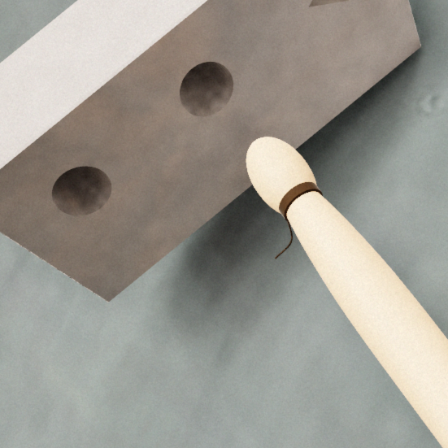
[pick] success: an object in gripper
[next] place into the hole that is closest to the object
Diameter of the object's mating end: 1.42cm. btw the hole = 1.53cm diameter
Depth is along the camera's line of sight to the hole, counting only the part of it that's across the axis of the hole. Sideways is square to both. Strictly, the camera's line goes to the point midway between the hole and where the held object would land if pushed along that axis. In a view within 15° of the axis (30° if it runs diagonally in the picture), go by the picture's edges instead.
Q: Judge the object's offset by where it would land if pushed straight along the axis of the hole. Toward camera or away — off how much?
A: 2.0 mm away from the camera.
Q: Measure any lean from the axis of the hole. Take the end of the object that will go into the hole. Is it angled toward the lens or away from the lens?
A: Toward the lens
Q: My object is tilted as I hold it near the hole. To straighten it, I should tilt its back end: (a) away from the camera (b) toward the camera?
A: b
